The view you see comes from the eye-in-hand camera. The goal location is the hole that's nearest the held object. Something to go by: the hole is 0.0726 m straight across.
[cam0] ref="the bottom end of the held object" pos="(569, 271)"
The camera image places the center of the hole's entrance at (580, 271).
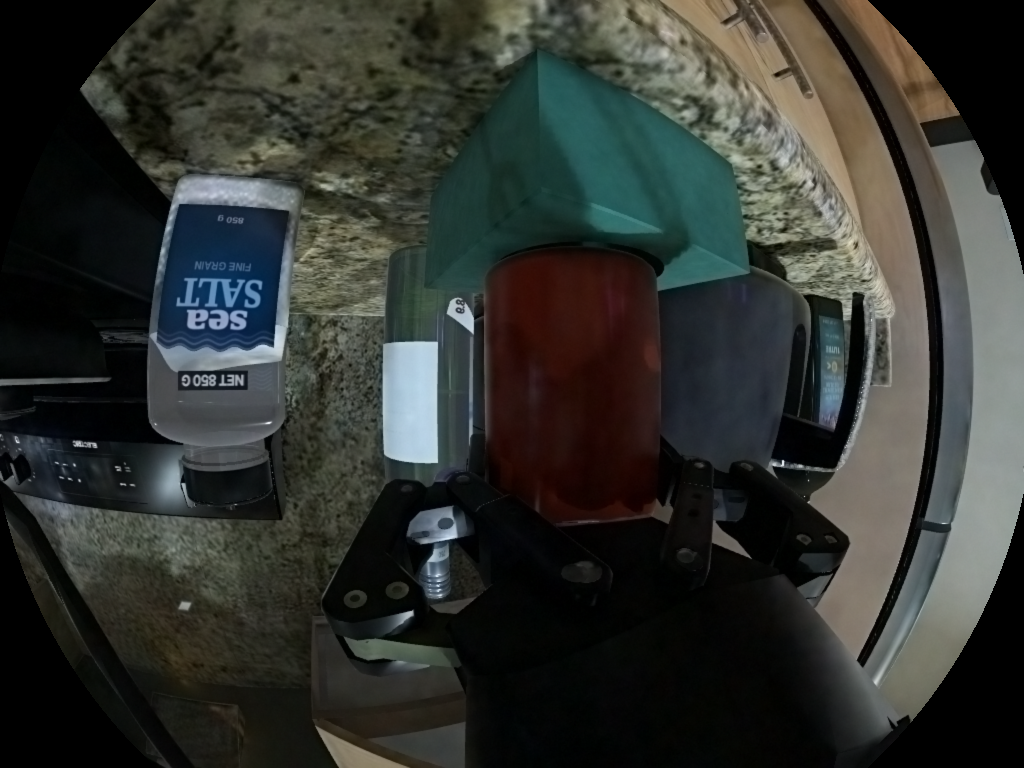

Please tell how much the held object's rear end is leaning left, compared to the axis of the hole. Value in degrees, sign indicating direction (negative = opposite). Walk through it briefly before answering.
Leading end at (569, 271)
50 mm back along its center line: (572, 391)
If it were straight, that would be at (569, 391)
The difference has a component of 3.3 px right
At about 2.43 px/mm, that's 3.3 / 2.43 = 1.4 mm
Its rear end leans asin(1.4 / 50) = 2° that way, so its leading end points left
So: -2
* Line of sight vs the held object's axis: 74 deg
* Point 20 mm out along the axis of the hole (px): (580, 316)
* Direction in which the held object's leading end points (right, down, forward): [-0.01, -1.00, -0.02]
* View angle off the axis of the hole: 74 deg
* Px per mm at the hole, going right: 2.3
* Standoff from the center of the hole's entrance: 1.5 mm
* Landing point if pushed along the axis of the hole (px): (569, 268)
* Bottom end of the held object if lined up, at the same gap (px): (580, 274)
